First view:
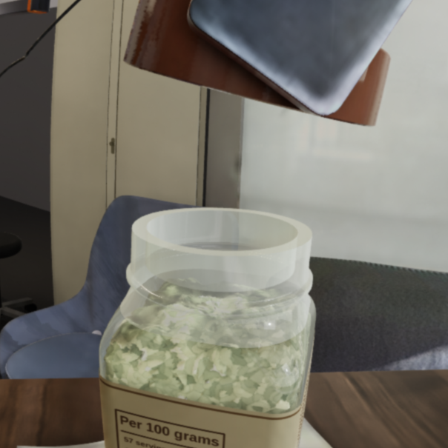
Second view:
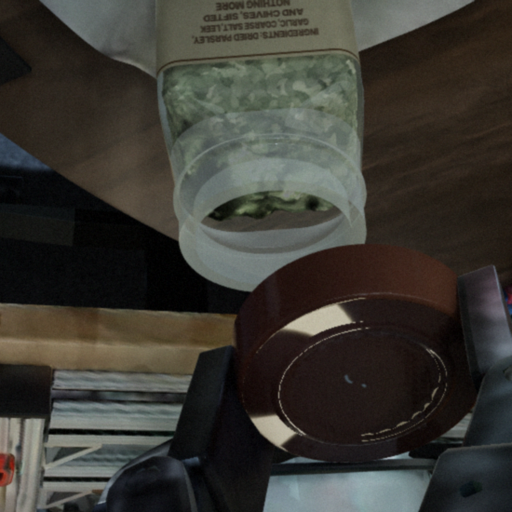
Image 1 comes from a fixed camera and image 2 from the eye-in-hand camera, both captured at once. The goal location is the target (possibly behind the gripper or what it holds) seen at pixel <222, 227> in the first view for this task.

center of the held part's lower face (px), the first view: x=249, y=92
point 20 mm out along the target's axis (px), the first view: x=226, y=133
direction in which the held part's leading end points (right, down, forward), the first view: [-0.24, 0.96, 0.10]
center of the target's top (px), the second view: x=274, y=240
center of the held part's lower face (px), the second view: x=355, y=335
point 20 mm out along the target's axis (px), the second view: x=281, y=324
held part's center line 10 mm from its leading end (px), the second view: x=362, y=376
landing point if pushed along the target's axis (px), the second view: x=339, y=212
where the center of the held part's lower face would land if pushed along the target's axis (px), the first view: x=242, y=249

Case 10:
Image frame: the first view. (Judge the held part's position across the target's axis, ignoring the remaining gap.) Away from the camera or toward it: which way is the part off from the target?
toward

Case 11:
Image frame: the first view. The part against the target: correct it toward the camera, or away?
away

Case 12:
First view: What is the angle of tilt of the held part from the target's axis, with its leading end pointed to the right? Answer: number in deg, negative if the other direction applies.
-12

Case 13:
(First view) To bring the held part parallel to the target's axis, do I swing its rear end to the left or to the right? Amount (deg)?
left, 12°

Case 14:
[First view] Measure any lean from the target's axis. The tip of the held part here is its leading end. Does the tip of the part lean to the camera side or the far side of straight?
It leans to the far side, by 4°.

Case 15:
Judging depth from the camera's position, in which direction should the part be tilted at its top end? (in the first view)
Away from the camera's position
